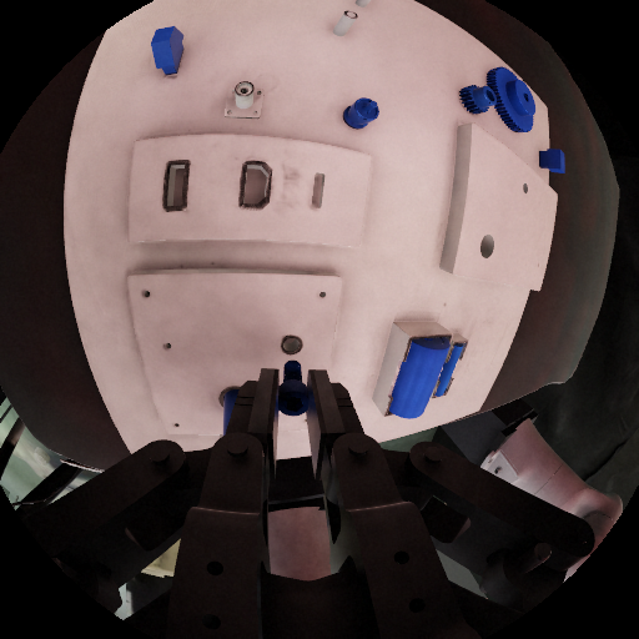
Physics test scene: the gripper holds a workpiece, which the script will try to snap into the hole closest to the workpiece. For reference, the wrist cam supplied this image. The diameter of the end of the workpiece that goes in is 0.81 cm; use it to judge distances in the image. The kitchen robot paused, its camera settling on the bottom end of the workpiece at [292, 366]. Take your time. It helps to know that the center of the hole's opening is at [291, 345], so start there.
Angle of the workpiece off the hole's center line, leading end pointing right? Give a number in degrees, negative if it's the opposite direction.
8.3
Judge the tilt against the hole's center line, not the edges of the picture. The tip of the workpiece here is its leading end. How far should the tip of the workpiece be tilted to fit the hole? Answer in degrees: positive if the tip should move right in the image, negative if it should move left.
-8.3°
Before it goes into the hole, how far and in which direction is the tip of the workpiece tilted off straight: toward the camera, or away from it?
6.7° away from the camera
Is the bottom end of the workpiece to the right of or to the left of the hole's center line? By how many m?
Left, 0.0030 m
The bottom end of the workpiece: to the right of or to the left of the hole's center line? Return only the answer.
Left
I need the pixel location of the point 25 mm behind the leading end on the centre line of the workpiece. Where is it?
[293, 399]
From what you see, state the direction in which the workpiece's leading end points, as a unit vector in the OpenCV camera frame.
[-0.11, -0.34, 0.93]
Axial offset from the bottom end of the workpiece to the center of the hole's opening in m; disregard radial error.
0.0203 m
